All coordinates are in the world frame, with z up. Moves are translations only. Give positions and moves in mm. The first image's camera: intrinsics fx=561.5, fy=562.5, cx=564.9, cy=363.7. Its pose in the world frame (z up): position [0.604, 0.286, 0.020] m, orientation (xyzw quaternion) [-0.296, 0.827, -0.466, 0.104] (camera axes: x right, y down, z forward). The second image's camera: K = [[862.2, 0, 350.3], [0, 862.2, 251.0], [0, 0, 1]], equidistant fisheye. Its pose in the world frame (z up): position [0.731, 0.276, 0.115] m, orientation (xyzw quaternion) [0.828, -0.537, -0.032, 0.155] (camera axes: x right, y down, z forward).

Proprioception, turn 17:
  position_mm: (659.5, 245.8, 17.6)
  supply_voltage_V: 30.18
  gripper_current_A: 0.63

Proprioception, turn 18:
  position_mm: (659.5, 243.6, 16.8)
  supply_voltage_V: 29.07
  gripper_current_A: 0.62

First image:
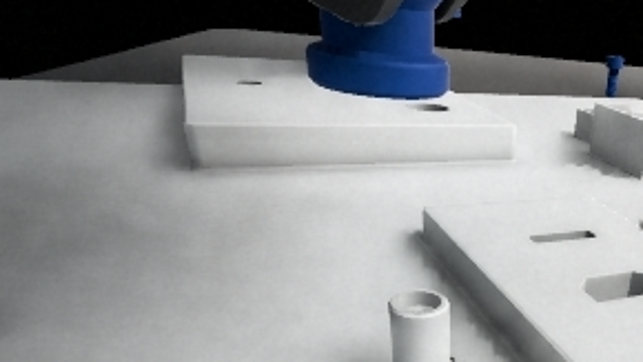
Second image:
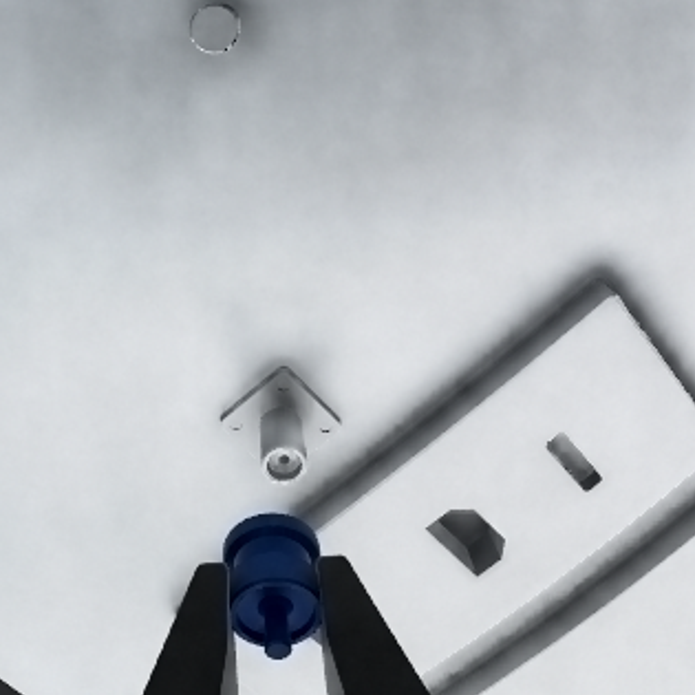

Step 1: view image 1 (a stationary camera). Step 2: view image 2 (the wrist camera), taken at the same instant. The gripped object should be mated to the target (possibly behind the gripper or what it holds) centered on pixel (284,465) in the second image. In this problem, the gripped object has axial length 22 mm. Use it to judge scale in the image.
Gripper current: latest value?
0.62 A
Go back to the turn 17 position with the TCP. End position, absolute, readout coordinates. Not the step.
(659.5, 245.8, 17.6)
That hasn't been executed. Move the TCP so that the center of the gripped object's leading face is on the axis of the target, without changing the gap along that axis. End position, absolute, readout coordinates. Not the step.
(659.1, 239.9, 16.8)
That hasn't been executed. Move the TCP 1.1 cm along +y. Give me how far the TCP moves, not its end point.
(0.0, 11.0, 0.0)
